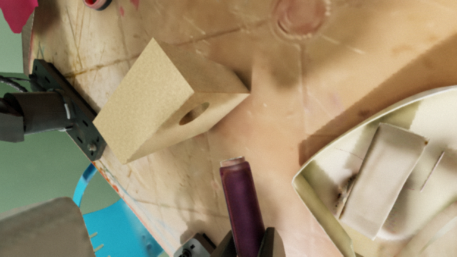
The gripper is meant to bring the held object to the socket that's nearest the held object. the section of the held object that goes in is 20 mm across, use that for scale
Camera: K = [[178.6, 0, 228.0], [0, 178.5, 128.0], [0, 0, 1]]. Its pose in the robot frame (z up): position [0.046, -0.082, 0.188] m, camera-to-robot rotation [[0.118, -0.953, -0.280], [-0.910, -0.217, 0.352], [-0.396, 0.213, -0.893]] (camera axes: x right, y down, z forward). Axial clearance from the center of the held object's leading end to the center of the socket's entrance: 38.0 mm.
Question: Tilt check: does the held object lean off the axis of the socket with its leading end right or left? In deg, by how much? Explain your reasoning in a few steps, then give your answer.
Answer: Leading end at [232, 158]
50 mm back along its center line: [250, 239]
If it were straight, that would be at [281, 224]
The difference has a component of 34.0 px left
At about 1.65 px/mm, that's 34.0 / 1.65 = 20.6 mm
Its rear end leans asin(20.6 / 50) = 24° that way, so its leading end points right
Final answer: Right, 24°

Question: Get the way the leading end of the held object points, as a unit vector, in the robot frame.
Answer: [0.87, 0.45, -0.21]

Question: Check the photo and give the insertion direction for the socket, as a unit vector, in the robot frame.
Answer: [0.66, 0.75, 0.00]

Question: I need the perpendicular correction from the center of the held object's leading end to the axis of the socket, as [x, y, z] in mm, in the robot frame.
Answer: [-1.3, 1.1, 1.0]

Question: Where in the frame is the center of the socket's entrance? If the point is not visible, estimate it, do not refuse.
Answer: [194, 114]

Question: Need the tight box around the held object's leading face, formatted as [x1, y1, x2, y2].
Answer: [220, 155, 244, 161]

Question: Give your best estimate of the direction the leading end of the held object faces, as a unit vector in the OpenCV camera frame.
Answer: [-0.22, -0.97, 0.10]

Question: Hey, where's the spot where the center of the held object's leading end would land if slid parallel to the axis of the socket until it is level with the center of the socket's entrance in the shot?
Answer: [197, 112]
